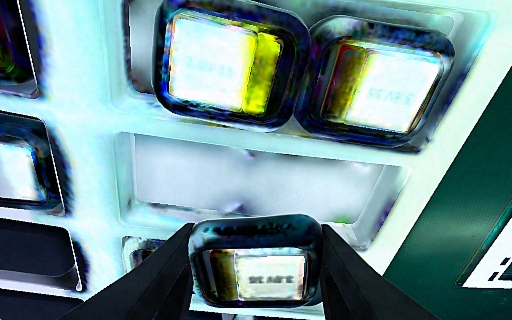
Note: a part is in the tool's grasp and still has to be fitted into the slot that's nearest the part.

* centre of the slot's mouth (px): [255, 198]
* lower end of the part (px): [254, 248]
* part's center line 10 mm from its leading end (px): [254, 269]
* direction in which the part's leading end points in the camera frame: [0.02, -0.52, 0.85]
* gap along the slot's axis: 18 mm
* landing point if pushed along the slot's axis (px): [255, 216]
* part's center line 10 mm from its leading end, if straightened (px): [254, 270]
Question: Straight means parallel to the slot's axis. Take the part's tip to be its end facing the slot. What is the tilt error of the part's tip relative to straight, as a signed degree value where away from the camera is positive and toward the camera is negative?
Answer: +2°
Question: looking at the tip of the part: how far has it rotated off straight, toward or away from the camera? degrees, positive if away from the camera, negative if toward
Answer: +2°
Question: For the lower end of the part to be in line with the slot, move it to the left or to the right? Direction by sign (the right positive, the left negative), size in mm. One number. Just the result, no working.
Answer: 0
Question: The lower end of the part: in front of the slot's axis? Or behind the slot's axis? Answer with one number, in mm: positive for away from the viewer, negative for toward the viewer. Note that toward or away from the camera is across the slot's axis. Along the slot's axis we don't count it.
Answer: 11
